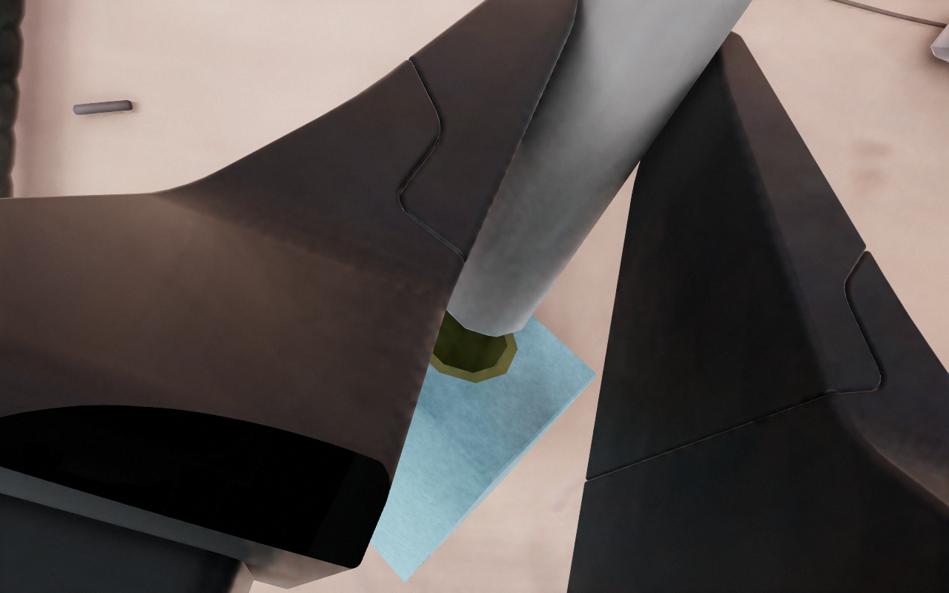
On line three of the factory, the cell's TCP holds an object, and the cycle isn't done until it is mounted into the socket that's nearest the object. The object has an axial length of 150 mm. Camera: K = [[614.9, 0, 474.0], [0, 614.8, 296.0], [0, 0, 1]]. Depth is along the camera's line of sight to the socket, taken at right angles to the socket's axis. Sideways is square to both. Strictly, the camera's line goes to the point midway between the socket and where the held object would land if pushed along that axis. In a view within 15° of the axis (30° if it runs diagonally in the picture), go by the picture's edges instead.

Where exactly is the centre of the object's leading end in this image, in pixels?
(479, 304)
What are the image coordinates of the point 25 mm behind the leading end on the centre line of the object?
(542, 197)
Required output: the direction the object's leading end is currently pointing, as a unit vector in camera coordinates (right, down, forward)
[-0.36, 0.62, 0.70]
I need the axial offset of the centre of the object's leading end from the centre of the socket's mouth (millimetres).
10.9
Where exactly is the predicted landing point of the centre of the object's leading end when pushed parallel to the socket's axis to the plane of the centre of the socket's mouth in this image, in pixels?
(458, 342)
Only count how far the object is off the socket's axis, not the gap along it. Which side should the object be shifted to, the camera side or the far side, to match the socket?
The far side, 2.8 mm.
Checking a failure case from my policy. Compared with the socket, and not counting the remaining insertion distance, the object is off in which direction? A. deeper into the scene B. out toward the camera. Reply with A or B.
B
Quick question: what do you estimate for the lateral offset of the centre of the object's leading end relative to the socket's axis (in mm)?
2.8
